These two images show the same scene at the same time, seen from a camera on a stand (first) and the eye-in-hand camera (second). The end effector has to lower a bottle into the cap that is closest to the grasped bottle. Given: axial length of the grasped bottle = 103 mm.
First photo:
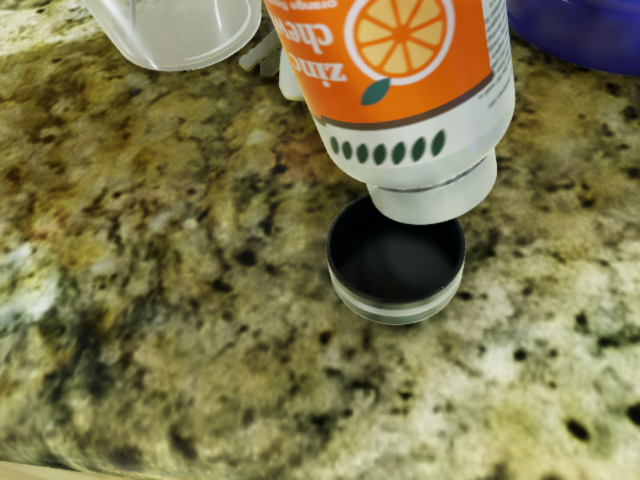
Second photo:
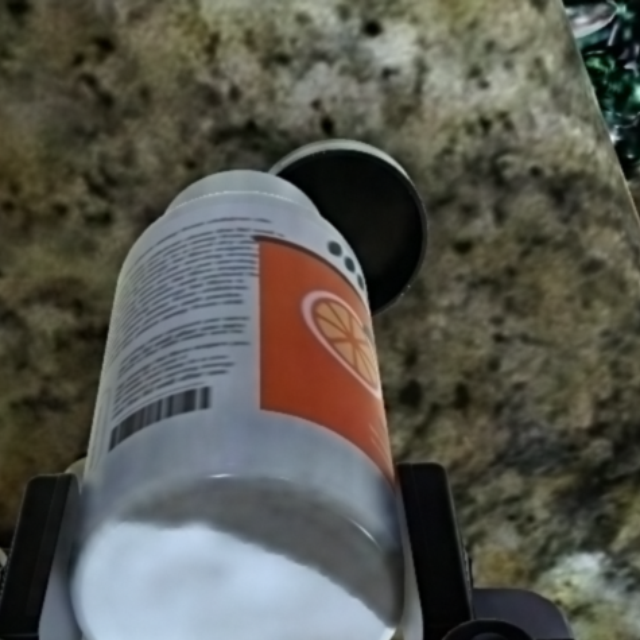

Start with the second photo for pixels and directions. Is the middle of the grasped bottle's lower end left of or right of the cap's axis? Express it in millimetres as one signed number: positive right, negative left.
-20.9
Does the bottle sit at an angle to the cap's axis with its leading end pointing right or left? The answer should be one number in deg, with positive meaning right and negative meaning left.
+1
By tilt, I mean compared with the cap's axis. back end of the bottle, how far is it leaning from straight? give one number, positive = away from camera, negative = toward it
+14°
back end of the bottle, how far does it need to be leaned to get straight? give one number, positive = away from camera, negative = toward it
-14°
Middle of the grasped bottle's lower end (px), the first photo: [431, 177]
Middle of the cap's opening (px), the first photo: [394, 242]
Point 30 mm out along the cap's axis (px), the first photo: [392, 172]
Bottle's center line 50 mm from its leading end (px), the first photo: [390, 20]
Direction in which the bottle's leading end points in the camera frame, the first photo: [0.32, 0.64, 0.69]
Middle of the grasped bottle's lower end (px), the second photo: [241, 248]
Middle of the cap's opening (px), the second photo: [337, 240]
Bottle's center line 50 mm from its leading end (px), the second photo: [239, 386]
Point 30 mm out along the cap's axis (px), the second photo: [347, 280]
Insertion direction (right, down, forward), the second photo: [0.04, -0.42, 0.91]
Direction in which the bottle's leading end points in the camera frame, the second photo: [0.03, -0.63, 0.78]
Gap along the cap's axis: 6.7 mm
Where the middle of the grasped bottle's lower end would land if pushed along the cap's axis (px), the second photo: [242, 240]
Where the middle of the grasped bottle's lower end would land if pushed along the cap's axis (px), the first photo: [430, 192]
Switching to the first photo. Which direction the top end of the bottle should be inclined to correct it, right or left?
It should be inclined to the right.
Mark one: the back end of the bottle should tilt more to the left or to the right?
right
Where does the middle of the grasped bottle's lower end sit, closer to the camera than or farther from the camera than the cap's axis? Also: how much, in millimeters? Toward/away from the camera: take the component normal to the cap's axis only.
Farther, 18.5 mm
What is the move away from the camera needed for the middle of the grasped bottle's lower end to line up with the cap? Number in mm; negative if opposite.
-18.5
